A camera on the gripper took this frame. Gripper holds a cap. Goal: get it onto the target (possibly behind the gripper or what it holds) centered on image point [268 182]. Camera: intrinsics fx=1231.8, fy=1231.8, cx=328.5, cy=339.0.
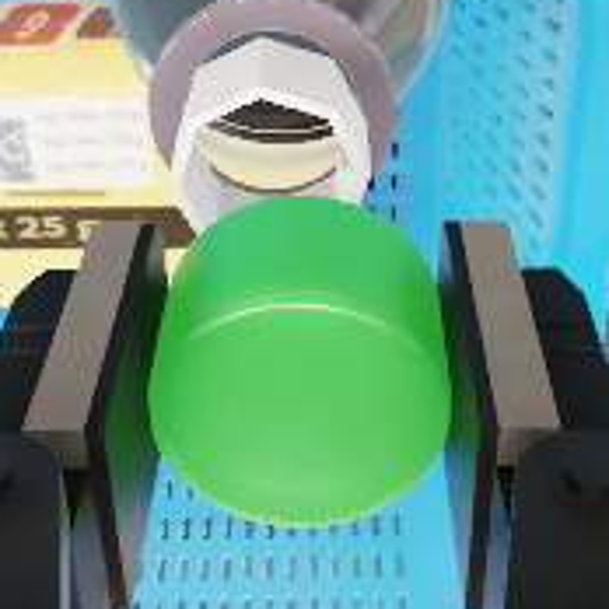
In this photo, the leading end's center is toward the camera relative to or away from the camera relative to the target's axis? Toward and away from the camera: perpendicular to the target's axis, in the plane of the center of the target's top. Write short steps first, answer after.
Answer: Leading end at [303, 316], target at [268, 182]
Gap along the axis ≈ 22.1 mm
Pushed straight on, it lands at [304, 220]
Its miss has a component of 36.9 px away from the camera
Scale that way ≈ 7.05 px/mm
Offset = 36.9 / 7.05 = 5.2 mm
So: away
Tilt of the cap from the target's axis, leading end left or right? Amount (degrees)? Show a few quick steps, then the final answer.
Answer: Leading end at [303, 316]
10 mm back along its center line: [301, 369]
If it were straight, that would be at [303, 369]
The difference has a component of 2.0 px left
At about 9.48 px/mm, that's 2.0 / 9.48 = 0.2 mm
Its back end leans asin(0.2 / 10) = 1° that way, so its leading end points right
So: right, 1°
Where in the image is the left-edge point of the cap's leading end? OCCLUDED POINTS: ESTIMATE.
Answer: [166, 311]
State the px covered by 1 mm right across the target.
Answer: 8.1
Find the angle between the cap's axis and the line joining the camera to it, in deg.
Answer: 34°
